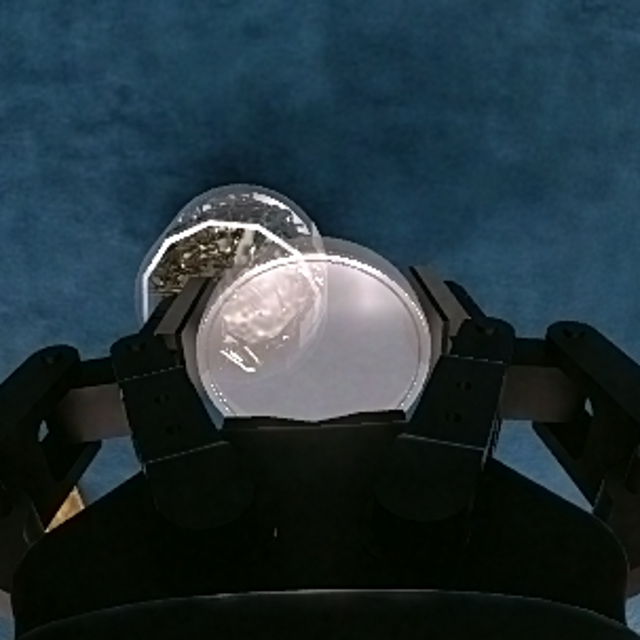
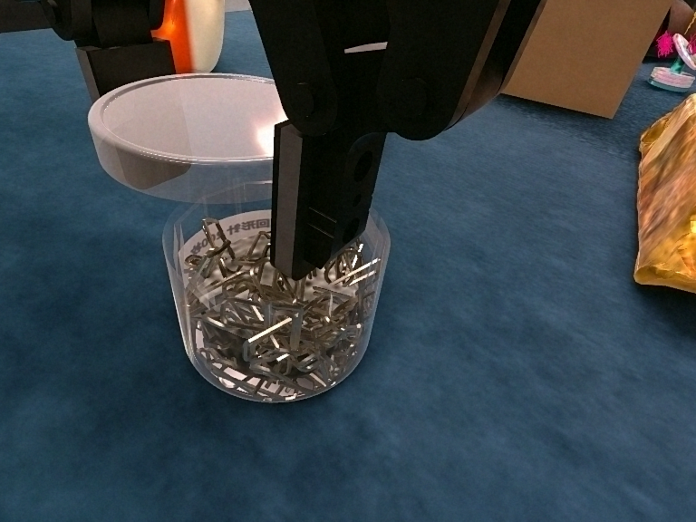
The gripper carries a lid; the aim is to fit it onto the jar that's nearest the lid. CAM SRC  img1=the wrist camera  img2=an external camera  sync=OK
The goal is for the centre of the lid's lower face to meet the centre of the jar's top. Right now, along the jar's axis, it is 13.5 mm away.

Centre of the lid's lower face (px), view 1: (313,343)
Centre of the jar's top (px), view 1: (229,307)
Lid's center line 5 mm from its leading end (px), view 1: (313,353)
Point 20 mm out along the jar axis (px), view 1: (218,343)
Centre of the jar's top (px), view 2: (281,231)
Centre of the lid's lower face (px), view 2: (225,143)
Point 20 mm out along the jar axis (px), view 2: (282,156)
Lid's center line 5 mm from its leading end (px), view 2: (223,124)
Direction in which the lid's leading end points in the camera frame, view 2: [-0.10, 0.77, 0.63]
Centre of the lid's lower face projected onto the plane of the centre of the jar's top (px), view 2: (229,189)
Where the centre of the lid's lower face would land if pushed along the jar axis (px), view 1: (313,319)

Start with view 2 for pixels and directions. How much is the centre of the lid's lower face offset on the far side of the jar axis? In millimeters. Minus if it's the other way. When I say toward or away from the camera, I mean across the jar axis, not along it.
+19.6

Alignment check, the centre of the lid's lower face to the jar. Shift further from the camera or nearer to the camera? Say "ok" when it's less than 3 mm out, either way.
Nearer
